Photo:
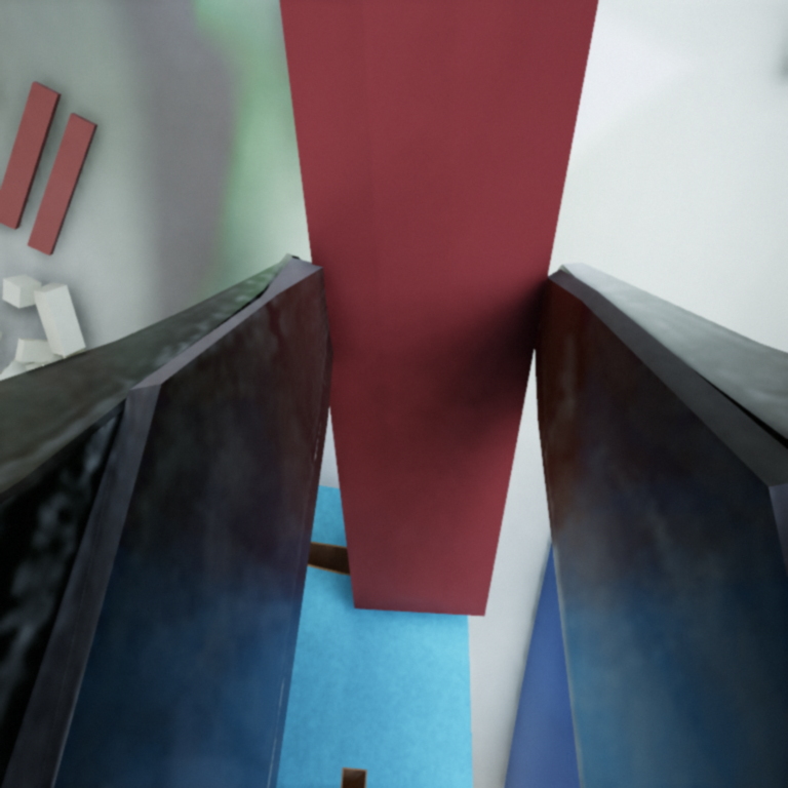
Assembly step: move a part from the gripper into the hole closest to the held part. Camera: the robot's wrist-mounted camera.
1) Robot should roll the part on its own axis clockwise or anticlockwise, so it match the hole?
anticlockwise
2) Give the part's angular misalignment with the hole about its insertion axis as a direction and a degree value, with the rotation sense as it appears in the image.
clockwise 2.3 deg
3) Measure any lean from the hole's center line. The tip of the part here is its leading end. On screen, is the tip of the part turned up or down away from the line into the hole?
down
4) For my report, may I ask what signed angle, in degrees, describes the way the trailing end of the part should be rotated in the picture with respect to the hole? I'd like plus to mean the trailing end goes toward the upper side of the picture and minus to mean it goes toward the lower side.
-6.0°
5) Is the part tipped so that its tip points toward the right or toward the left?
Its tip points toward the right.
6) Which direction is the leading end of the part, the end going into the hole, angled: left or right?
right
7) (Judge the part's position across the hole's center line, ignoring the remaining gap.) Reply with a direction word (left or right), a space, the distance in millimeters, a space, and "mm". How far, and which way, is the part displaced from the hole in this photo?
right 10.0 mm
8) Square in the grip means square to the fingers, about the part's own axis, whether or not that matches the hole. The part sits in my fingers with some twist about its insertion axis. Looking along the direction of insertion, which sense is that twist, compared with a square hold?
Clockwise
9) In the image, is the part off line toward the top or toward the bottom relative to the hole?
Toward the bottom
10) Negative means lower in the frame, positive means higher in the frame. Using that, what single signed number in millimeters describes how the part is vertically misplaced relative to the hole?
-10.5 mm
